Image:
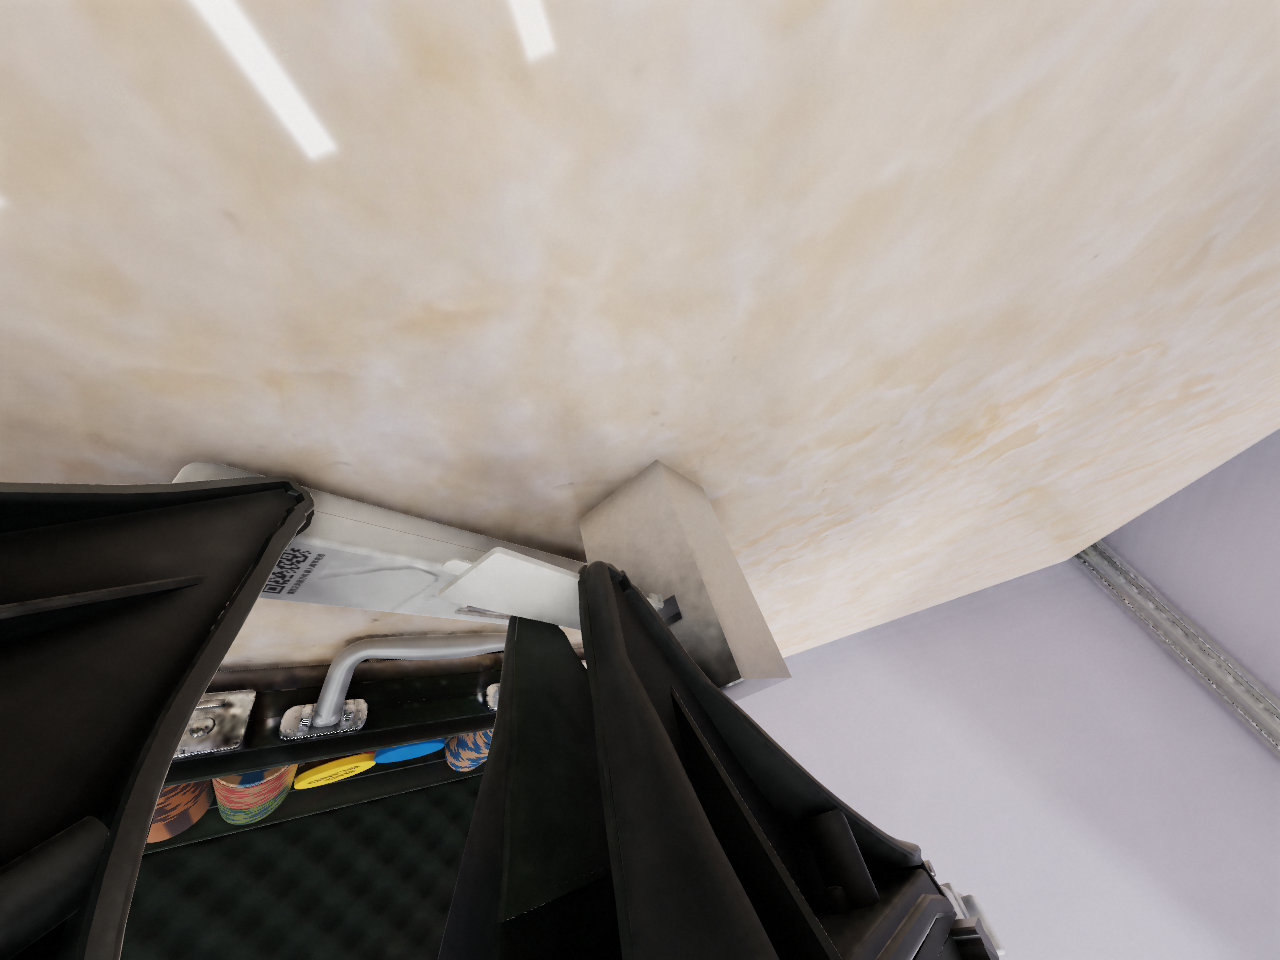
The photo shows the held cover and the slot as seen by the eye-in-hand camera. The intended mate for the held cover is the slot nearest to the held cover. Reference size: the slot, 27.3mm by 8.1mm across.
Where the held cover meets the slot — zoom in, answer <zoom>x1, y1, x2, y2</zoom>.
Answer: <zoom>330, 380, 730, 780</zoom>
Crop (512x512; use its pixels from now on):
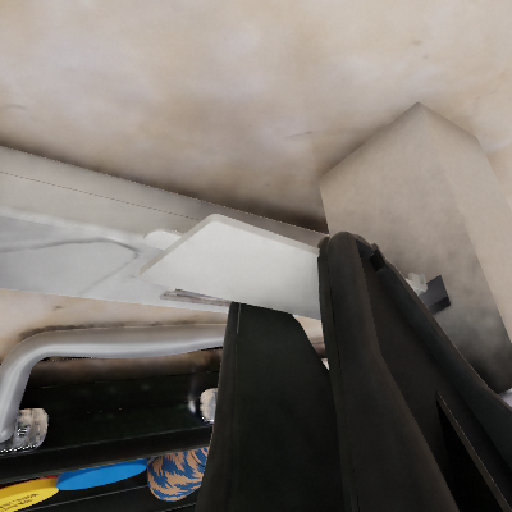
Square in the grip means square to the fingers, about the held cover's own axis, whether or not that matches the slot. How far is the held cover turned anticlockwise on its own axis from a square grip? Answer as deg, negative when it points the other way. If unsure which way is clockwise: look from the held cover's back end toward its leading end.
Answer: -1
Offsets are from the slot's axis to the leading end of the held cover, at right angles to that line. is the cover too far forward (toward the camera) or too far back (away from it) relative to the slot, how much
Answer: too far back, 2.0 mm
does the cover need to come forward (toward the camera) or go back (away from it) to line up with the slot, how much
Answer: forward, 2.0 mm
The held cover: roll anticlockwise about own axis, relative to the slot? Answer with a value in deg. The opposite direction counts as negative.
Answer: -2
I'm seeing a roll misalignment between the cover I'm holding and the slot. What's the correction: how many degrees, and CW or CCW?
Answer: 2° CCW
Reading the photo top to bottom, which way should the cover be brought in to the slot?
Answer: Toward the bottom
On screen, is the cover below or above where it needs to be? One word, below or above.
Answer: above
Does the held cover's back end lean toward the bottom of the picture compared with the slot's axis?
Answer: no
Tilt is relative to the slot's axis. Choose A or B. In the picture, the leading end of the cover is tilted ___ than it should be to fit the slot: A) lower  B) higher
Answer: A
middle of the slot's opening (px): (405, 312)
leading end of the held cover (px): (390, 302)
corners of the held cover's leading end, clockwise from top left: (356, 311), (424, 274), (429, 292), (358, 329)
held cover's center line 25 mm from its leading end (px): (319, 281)
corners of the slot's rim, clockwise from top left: (365, 319), (440, 274), (451, 305), (372, 349)
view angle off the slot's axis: 39°
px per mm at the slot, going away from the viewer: 3.0
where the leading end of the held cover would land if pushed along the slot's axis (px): (400, 303)
